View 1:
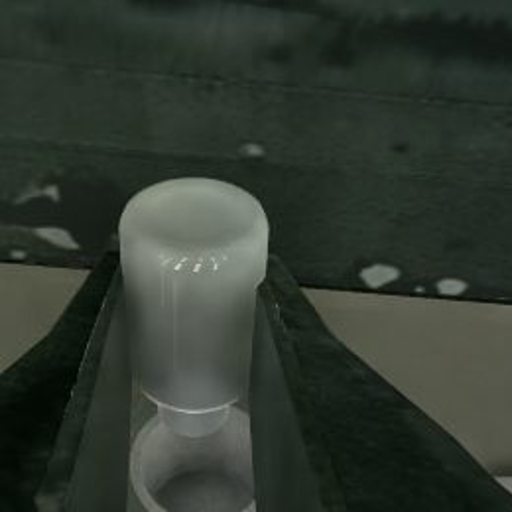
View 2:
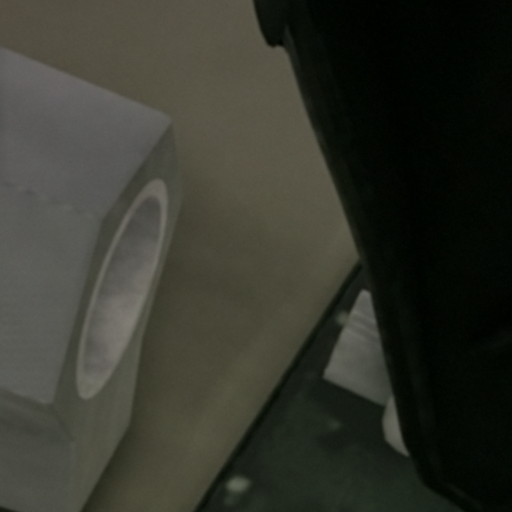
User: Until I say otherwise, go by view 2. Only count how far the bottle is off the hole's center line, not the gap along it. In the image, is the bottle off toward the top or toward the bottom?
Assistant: Top

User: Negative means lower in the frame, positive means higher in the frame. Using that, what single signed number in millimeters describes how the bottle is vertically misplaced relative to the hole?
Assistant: +5 mm

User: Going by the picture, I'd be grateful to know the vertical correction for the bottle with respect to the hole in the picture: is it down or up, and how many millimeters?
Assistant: Down, 5 mm

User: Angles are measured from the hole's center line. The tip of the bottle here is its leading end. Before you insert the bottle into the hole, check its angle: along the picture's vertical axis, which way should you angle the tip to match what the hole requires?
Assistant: Down

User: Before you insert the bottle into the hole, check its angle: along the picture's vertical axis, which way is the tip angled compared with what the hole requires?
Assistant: Up

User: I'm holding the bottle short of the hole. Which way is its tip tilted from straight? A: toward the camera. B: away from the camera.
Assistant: A

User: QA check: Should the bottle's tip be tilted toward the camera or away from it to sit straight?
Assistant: The tip should be tilted 4.4° away from the camera.

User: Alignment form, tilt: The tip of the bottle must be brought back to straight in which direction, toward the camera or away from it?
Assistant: The tip must be brought back 4.4° away from the camera.

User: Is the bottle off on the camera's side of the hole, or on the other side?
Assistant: the camera's side
